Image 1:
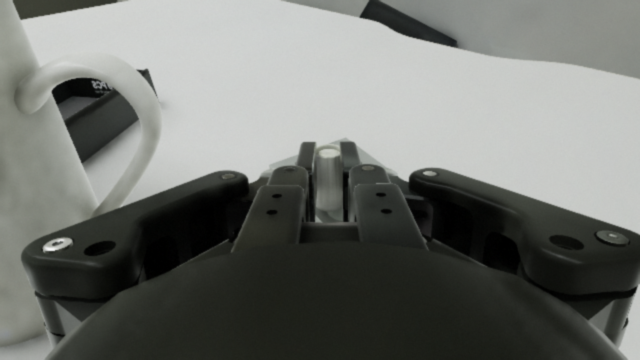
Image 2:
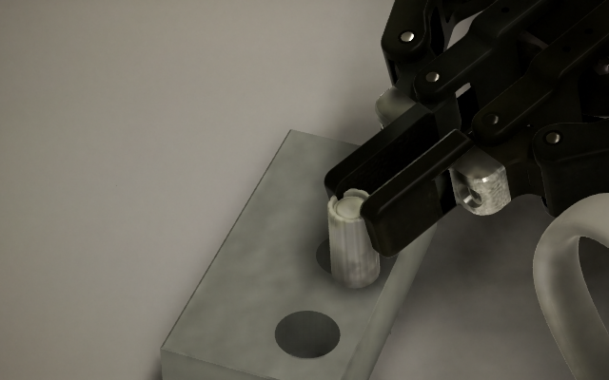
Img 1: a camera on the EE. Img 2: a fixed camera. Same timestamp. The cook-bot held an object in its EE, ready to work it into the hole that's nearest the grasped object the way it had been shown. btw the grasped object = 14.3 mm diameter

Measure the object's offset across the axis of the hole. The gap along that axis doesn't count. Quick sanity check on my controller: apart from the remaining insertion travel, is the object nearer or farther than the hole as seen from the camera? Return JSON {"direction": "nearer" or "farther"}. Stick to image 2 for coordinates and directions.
{"direction": "nearer"}
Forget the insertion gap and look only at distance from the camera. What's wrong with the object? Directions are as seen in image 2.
Too close to the camera.
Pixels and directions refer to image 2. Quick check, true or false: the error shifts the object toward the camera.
True
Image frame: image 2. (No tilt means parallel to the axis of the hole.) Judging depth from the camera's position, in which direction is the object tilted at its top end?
Toward the camera's position
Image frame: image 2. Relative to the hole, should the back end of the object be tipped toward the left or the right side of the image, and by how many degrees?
Toward the right side, 4 degrees
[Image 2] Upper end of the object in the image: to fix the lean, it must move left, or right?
right
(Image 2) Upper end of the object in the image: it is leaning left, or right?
left
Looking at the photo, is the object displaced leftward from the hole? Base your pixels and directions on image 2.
No
